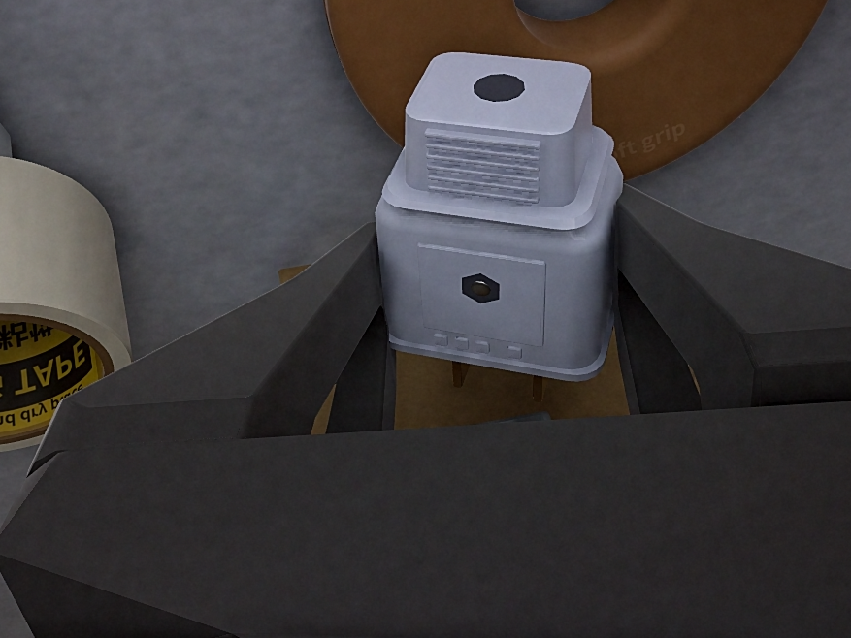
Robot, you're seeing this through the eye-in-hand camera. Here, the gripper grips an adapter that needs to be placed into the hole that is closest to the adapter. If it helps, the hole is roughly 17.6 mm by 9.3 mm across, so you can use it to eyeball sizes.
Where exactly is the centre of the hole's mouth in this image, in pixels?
(499, 444)
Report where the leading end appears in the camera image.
(501, 381)
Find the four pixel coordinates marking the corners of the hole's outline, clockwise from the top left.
(441, 433), (542, 414), (558, 455), (454, 475)
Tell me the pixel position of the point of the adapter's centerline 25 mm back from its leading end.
(500, 265)
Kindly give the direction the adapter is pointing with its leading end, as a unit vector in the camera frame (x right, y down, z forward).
[0.08, 0.72, 0.68]
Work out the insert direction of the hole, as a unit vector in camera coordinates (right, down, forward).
[0.07, 0.74, 0.67]
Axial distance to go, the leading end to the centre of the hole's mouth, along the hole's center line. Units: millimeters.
11.6 mm
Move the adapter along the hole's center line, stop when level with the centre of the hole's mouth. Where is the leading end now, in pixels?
(500, 429)
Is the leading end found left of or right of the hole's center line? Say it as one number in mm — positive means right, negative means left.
0.2
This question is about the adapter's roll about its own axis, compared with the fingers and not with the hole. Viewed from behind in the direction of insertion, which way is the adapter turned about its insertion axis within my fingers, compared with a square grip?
Clockwise
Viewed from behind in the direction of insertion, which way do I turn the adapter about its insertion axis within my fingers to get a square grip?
Anticlockwise
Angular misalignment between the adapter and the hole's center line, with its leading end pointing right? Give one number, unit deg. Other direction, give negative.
0.7
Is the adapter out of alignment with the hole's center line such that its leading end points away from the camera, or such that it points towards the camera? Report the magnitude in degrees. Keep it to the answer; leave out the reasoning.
1.5° away
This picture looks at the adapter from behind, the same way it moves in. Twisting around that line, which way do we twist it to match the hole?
Counterclockwise.
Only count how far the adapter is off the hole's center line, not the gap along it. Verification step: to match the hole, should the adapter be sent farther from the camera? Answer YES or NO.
NO
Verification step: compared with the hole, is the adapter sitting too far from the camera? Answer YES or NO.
YES
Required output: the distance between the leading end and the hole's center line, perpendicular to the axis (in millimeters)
3.2
